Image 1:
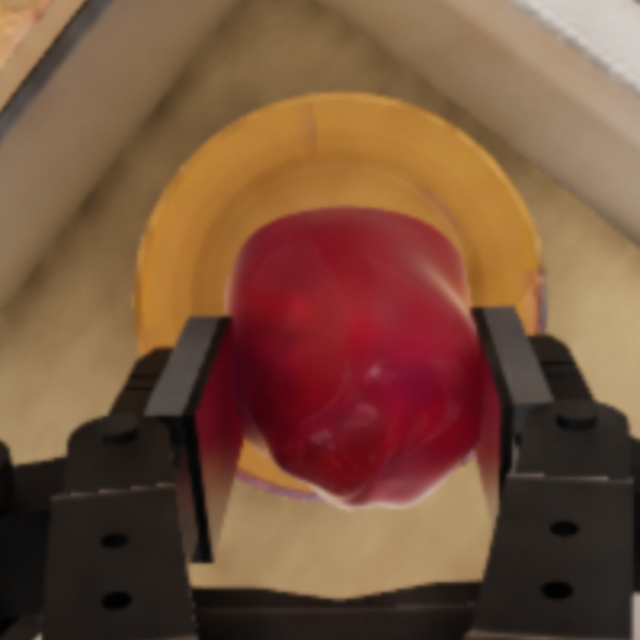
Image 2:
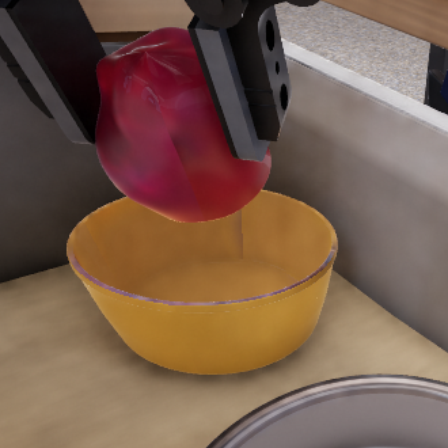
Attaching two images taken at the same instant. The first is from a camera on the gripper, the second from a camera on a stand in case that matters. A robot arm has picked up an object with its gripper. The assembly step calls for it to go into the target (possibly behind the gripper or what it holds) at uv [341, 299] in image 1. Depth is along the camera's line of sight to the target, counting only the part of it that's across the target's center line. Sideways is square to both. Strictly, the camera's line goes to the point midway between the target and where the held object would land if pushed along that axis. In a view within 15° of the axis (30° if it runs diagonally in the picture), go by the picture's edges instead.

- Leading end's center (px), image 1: (343, 306)
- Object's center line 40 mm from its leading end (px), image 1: (382, 461)
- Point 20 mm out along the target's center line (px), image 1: (345, 299)
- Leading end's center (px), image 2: (197, 162)
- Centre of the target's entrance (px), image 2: (211, 236)
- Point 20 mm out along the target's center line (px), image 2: (203, 179)
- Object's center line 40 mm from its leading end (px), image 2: (156, 59)
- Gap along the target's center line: 26.0 mm
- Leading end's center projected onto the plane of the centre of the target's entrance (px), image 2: (208, 238)
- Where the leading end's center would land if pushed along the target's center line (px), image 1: (338, 305)
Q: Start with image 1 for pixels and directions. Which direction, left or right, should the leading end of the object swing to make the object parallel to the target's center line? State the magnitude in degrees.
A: Right, 5.5°
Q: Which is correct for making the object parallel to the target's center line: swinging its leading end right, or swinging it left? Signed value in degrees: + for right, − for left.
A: 5.5
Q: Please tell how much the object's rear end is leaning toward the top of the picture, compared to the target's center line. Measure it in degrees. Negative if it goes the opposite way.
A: -31.7
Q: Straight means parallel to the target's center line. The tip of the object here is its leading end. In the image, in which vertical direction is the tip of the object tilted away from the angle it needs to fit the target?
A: Up
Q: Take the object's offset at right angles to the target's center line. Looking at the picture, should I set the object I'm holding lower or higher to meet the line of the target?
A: higher
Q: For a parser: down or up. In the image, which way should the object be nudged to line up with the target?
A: up
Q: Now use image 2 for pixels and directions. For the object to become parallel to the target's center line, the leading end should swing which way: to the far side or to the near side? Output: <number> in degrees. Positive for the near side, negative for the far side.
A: 31.3
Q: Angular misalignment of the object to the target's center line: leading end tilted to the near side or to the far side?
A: Far side
